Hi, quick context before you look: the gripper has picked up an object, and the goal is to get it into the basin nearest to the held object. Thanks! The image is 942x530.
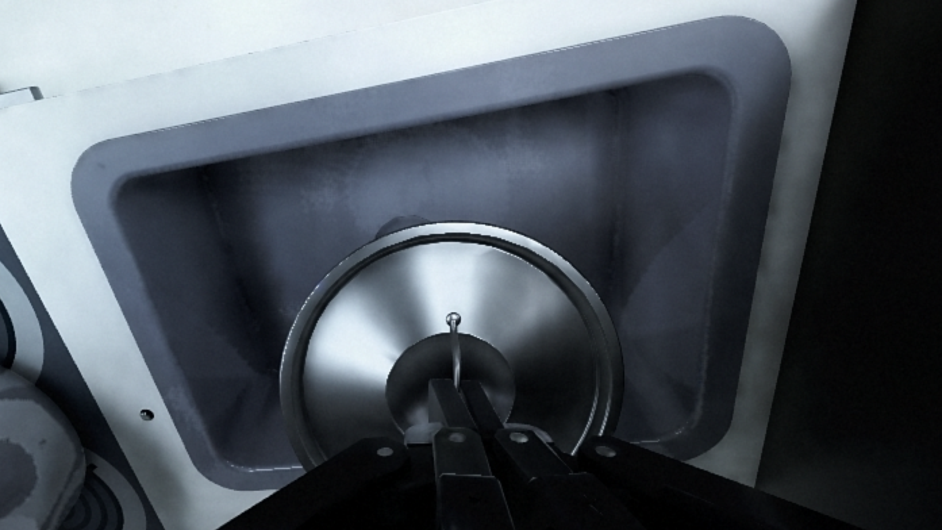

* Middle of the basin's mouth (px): (417, 320)
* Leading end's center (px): (446, 383)
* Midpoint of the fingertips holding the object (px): (453, 406)
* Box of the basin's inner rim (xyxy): [98, 63, 742, 473]
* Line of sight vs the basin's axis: 31.4 deg
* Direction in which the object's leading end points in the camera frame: [0.03, -0.18, 0.98]
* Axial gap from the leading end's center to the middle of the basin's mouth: 31.9 mm
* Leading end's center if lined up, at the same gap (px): (418, 366)
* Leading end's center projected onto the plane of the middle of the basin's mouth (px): (440, 335)
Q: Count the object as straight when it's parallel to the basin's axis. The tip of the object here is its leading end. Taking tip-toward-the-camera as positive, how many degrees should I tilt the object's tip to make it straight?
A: 15.0 degrees
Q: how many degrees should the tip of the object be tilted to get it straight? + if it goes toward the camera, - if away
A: +15.0°
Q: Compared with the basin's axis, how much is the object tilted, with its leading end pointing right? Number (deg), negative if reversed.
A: -5.3
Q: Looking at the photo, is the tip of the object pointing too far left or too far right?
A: It's pointing too far left.
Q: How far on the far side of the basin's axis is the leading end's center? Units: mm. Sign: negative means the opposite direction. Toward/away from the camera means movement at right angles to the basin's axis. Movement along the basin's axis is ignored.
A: 8.0
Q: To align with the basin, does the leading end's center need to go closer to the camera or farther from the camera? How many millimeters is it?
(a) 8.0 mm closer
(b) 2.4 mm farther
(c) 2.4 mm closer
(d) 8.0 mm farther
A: a
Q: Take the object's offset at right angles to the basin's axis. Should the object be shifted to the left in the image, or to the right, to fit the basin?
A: It should be shifted to the left.
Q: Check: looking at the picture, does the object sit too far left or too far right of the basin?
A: Too far right
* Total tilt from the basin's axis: 15.9 deg
